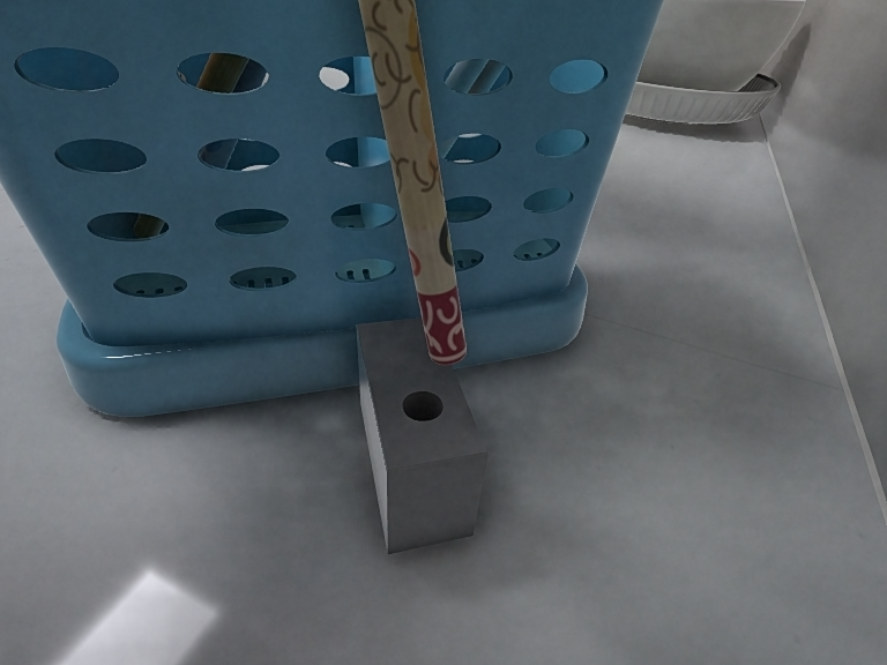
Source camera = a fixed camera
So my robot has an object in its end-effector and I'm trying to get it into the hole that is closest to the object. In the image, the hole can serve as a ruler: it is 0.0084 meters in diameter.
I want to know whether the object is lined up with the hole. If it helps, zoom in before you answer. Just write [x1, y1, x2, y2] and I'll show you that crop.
[330, 200, 600, 470]
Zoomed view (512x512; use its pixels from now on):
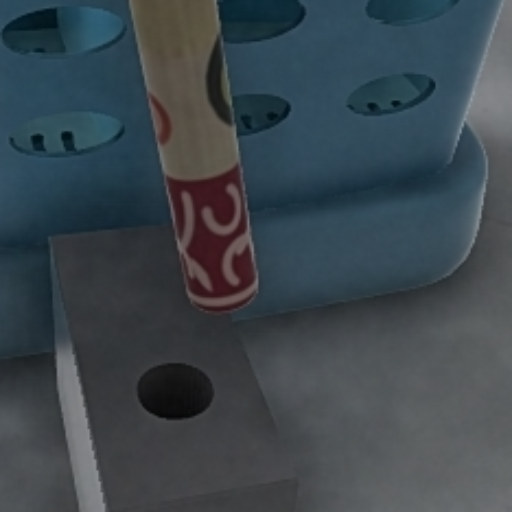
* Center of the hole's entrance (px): [175, 390]
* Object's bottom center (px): [224, 297]
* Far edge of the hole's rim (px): [177, 362]
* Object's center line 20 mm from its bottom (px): [193, 117]
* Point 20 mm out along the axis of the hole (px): [183, 246]
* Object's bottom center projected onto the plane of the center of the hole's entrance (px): [216, 386]
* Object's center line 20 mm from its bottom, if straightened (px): [240, 125]

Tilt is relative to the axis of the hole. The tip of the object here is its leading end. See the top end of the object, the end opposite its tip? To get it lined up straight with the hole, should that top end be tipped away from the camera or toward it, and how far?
Toward the camera, 5 degrees.

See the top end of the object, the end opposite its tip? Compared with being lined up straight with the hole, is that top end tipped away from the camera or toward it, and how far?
Away from the camera, 5 degrees.

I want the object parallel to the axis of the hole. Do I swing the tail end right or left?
Right

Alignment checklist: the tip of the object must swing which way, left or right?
left

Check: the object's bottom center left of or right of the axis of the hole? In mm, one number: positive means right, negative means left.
4.5

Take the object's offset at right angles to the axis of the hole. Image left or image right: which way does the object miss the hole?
Image right
